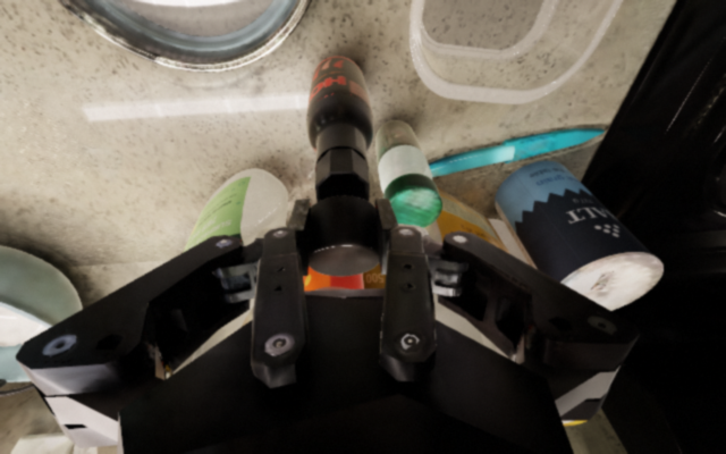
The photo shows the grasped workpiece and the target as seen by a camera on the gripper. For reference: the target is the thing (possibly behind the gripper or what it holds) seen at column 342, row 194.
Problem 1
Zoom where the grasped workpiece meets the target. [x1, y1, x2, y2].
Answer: [250, 130, 420, 300]
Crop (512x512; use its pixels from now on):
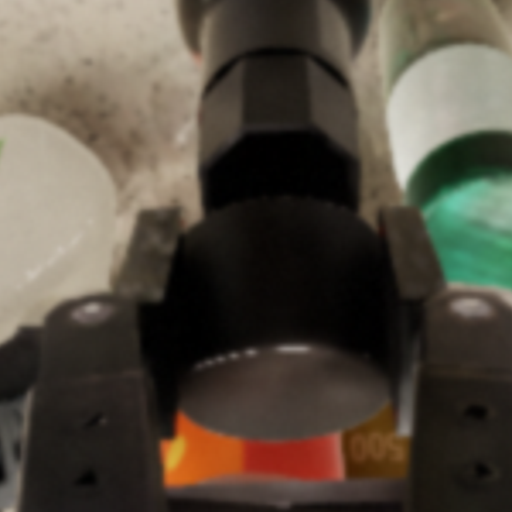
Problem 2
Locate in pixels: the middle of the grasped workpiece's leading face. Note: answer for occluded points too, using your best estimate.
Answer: (279, 259)
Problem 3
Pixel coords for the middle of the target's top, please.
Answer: (280, 192)
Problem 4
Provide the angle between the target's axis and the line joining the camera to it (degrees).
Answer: 37
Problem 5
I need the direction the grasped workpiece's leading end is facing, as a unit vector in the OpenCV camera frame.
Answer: [-0.05, -0.84, 0.53]
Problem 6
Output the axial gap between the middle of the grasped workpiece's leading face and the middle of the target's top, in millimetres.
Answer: 11.1
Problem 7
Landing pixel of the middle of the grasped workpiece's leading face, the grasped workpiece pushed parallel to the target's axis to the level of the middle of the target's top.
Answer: (278, 217)
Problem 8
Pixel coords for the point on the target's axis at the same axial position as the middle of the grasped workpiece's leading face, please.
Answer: (281, 233)
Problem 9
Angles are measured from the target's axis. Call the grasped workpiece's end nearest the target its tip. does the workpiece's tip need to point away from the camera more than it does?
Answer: yes
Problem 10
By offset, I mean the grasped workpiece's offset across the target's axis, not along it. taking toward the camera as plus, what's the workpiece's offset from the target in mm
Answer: -5.4 mm
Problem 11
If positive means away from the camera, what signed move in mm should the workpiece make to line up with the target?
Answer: -5.4 mm
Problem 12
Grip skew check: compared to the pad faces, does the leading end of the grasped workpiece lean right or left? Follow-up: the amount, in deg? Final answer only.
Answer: 0 degrees
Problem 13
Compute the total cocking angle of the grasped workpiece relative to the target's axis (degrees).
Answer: 15
